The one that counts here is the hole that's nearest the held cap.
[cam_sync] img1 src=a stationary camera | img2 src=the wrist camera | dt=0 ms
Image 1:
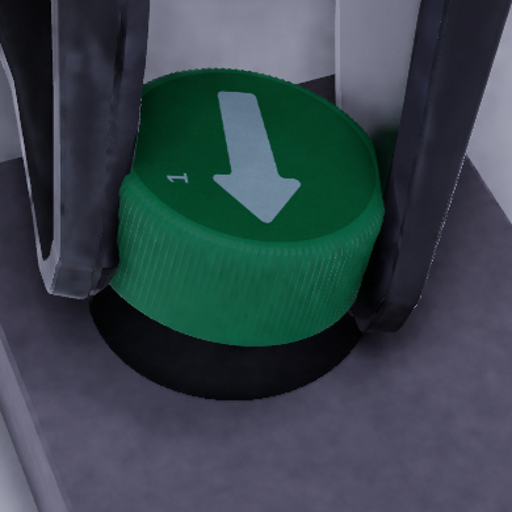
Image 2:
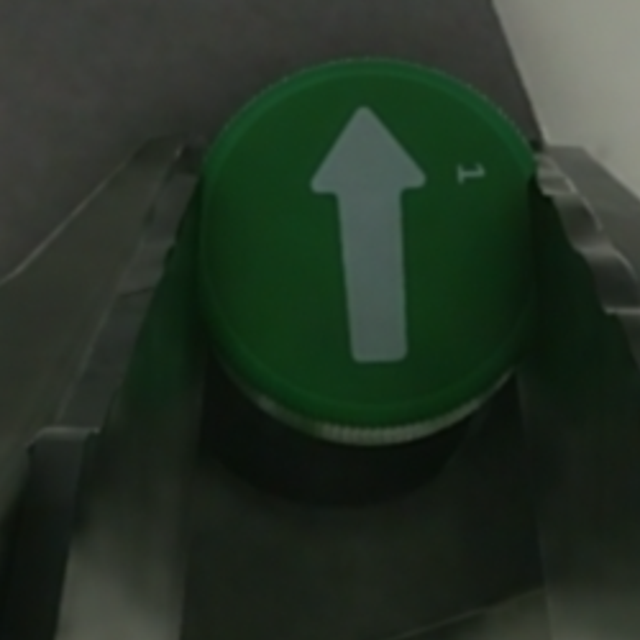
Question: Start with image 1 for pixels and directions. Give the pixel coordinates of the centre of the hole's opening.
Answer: (229, 283)
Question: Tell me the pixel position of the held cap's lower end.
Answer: (224, 243)
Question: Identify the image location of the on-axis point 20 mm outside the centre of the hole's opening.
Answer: (235, 160)
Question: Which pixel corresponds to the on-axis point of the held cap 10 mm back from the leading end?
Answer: (244, 172)
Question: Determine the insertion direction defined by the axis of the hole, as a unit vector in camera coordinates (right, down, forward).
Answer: [0.01, 0.65, 0.76]
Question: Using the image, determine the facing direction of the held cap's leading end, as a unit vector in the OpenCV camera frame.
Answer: [-0.17, 0.73, 0.66]
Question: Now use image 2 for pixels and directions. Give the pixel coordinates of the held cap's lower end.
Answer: (367, 263)
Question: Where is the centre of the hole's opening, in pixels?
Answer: (333, 325)
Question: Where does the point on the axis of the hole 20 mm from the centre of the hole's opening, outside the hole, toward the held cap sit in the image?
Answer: (381, 260)
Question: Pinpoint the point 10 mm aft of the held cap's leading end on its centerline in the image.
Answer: (370, 240)
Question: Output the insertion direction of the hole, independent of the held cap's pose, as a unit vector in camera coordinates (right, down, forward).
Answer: [-0.19, 0.42, 0.89]
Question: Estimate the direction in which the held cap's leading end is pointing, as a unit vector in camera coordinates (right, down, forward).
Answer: [-0.01, 0.32, 0.95]
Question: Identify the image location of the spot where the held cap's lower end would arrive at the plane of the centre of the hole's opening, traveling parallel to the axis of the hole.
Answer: (344, 295)
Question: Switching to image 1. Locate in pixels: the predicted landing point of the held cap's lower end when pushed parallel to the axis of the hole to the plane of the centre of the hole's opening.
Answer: (221, 303)
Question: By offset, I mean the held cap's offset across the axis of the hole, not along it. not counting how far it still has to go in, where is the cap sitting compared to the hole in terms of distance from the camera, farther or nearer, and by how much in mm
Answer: nearer, 2.8 mm
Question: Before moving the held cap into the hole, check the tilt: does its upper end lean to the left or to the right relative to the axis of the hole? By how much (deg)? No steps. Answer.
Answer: Right, 10 degrees
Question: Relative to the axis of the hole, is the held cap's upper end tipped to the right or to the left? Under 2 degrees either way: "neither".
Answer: Right
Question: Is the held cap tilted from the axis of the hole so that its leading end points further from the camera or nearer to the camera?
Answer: Nearer
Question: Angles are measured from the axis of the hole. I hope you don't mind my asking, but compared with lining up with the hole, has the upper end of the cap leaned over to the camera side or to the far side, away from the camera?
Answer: Far side
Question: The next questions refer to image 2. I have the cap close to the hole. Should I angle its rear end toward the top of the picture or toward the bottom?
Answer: Top
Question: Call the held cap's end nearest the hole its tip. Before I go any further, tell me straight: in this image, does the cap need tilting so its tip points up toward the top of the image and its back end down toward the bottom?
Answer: No
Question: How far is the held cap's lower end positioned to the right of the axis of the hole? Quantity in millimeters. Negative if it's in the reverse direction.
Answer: 1.0
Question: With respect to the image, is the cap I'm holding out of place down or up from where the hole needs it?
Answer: up
